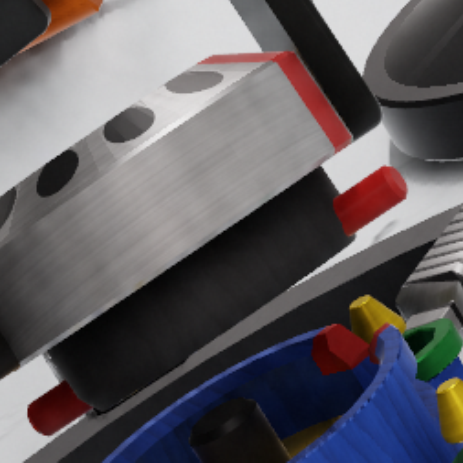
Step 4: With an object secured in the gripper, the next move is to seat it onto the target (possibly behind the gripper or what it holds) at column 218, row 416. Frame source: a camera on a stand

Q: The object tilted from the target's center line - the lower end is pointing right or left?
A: right
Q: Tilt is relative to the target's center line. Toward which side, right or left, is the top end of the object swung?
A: left
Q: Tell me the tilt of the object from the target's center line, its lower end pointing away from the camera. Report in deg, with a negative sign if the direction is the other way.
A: -14.8
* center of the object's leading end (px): [229, 325]
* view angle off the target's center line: 73.0°
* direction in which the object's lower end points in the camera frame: [0.56, 0.83, -0.01]
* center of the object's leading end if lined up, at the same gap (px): [180, 355]
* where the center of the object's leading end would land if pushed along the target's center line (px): [267, 385]
